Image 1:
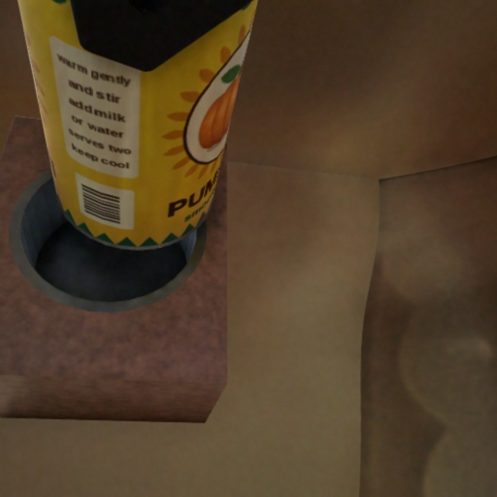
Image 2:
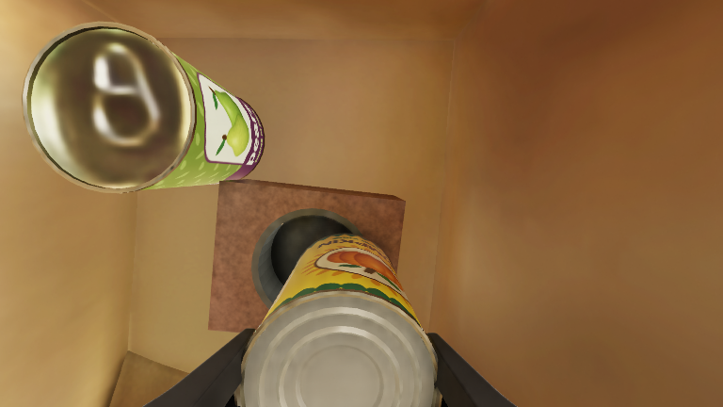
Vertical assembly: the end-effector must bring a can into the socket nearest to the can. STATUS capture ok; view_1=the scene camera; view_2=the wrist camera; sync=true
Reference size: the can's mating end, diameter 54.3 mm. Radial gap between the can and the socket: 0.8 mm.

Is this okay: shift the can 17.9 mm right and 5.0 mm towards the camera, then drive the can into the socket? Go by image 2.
No. That move goes the wrong way. Move the can 17.9 mm left and 5.0 mm towards the camera. Then push it straight in.
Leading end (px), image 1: [137, 185]
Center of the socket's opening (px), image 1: [112, 225]
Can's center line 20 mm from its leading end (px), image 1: [138, 145]
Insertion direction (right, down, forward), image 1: [-0.21, 0.53, 0.82]
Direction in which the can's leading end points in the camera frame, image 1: [-0.20, 0.52, 0.83]
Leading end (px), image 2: [344, 284]
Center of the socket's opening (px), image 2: [312, 268]
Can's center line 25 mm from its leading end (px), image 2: [343, 301]
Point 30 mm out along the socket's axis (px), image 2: [305, 287]
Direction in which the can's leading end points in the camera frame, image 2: [-0.04, -0.08, 1.00]
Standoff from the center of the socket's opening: 0.9 mm
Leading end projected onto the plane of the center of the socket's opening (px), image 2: [344, 283]
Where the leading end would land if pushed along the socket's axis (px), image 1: [137, 186]
